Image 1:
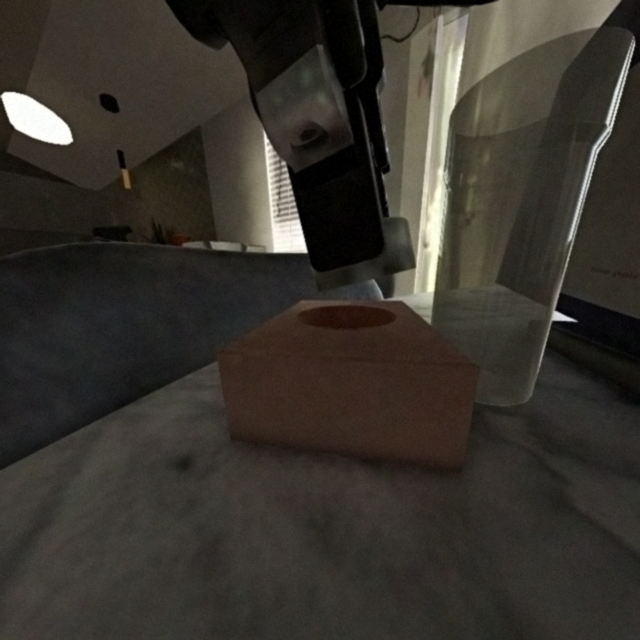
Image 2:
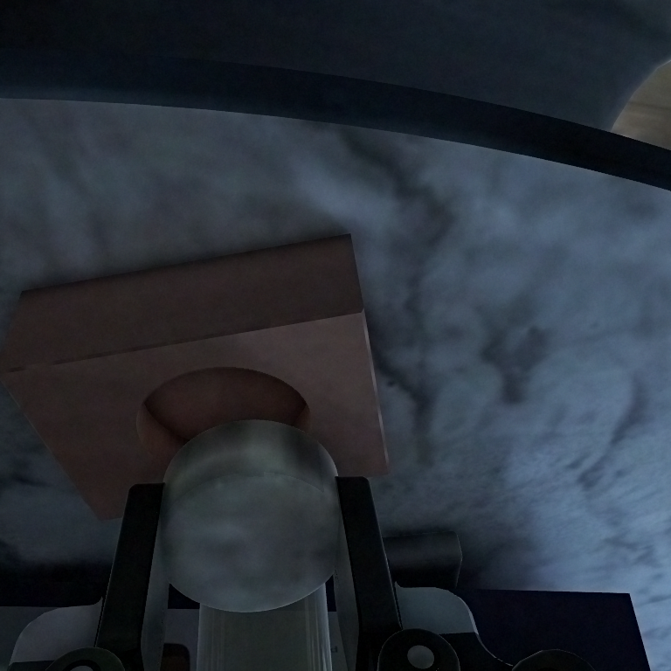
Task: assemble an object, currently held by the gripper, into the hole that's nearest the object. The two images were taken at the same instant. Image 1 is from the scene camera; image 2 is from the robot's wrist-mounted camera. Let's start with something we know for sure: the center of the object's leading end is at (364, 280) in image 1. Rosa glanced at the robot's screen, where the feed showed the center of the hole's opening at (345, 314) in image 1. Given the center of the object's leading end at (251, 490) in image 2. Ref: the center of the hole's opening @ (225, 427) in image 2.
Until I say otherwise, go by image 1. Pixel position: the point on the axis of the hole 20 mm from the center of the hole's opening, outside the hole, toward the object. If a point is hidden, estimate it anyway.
(345, 260)

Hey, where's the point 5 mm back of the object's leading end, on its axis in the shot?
(361, 267)

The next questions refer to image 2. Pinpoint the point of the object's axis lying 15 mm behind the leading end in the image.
(253, 543)

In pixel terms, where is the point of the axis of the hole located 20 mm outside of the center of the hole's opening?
(223, 506)

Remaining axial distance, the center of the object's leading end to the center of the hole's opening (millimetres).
12.3 mm

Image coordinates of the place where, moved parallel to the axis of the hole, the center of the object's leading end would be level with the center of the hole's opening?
(251, 443)

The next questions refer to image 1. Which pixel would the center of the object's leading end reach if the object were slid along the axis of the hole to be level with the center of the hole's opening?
(363, 312)

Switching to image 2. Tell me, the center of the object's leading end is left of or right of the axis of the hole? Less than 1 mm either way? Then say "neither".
right

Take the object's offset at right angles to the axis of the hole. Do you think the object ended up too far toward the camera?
No

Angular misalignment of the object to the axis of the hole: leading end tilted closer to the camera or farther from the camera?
farther

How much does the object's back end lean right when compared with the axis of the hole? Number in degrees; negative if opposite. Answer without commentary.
0.4

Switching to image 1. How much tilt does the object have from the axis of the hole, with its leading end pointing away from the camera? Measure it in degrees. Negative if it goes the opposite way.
-4.2

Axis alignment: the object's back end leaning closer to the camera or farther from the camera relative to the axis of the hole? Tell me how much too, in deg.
farther, 4.2°
